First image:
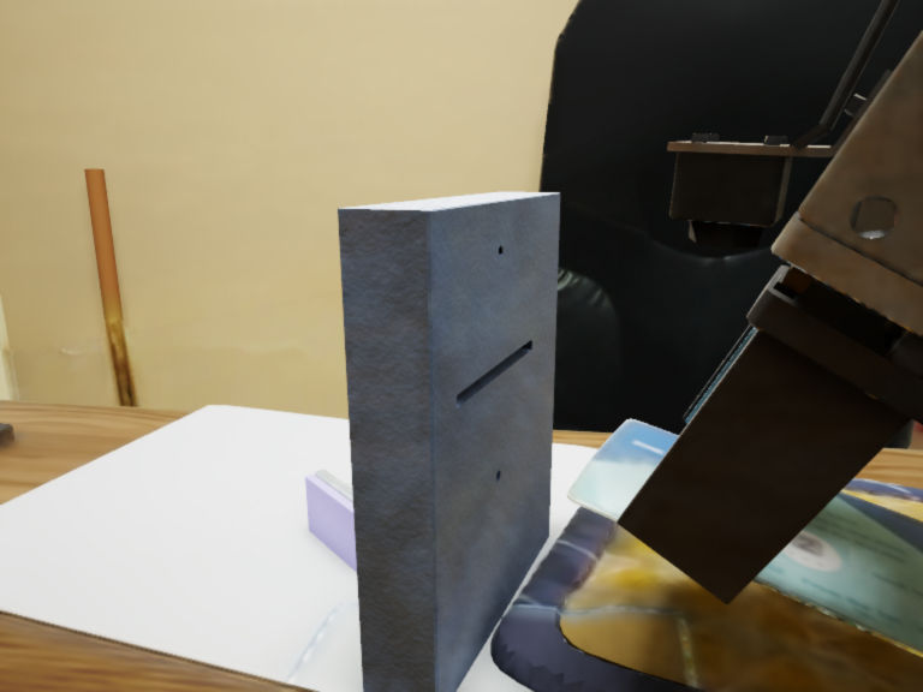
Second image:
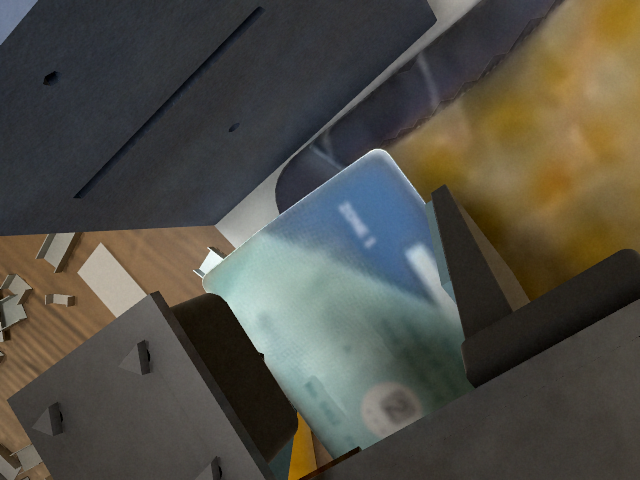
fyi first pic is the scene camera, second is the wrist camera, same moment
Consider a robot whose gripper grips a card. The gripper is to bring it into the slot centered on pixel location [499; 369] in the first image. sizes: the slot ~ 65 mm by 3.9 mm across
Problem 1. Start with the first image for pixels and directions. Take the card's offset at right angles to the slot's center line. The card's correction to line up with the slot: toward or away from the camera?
Toward
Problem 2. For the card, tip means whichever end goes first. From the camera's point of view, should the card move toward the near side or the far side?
Toward the near side.
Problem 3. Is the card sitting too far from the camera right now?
Yes
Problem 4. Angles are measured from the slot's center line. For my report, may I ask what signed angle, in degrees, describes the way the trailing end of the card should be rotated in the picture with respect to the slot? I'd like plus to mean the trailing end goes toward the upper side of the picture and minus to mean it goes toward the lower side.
+12°
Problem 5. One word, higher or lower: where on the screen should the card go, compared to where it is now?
higher
